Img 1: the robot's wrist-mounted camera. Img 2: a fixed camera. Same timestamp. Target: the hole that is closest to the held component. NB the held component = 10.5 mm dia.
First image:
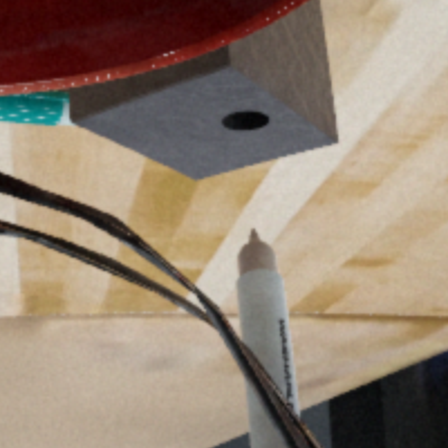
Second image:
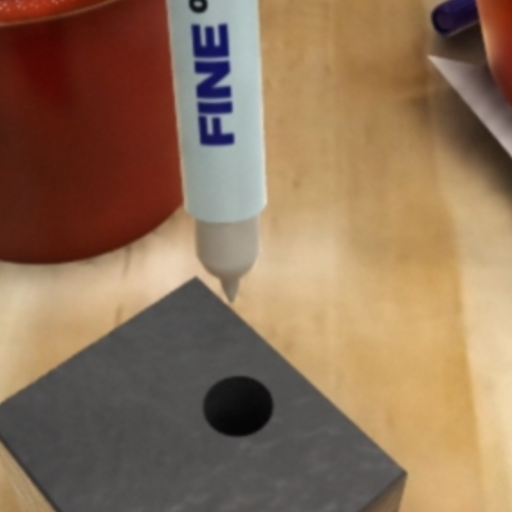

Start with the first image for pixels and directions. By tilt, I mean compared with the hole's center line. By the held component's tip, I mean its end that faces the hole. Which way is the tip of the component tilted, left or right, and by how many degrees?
Left, 2 degrees
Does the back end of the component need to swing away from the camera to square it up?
Yes
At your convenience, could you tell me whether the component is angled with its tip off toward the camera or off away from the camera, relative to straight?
Away
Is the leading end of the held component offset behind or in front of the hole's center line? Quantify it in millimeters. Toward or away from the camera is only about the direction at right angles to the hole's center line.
0.2 mm behind
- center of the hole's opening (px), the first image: (245, 121)
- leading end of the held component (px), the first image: (253, 229)
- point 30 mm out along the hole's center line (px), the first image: (255, 241)
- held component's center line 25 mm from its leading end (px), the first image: (264, 322)
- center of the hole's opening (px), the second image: (238, 405)
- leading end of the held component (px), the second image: (231, 301)
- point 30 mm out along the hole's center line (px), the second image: (233, 286)
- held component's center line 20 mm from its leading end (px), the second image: (223, 166)
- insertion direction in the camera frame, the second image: [-0.02, 0.66, 0.75]
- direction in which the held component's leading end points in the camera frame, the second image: [0.02, 0.87, 0.50]
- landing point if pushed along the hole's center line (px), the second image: (236, 407)
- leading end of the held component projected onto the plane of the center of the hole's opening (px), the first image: (244, 121)
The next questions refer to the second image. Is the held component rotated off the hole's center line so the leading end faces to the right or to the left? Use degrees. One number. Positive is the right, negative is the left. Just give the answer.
1
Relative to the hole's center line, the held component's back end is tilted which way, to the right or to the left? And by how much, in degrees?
1° left
